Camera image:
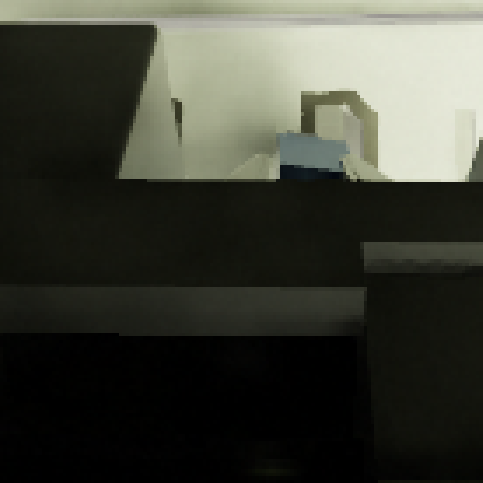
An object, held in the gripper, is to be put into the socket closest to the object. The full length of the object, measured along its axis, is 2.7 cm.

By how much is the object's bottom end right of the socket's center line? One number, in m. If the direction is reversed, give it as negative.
-0.0089
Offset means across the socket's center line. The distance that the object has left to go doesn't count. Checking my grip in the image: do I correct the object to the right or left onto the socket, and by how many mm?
Right, 8.9 mm
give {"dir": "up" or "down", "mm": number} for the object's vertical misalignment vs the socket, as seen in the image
{"dir": "down", "mm": 2.6}
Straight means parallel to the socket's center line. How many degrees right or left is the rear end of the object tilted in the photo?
15° left.
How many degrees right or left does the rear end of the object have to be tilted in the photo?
15° right.
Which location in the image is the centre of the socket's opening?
(339, 154)
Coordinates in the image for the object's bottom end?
(302, 179)
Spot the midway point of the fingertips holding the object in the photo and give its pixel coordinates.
(301, 175)
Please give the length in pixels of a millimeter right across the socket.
4.9
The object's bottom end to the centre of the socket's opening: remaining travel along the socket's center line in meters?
0.0045 m
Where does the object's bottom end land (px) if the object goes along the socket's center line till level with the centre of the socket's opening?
(295, 172)
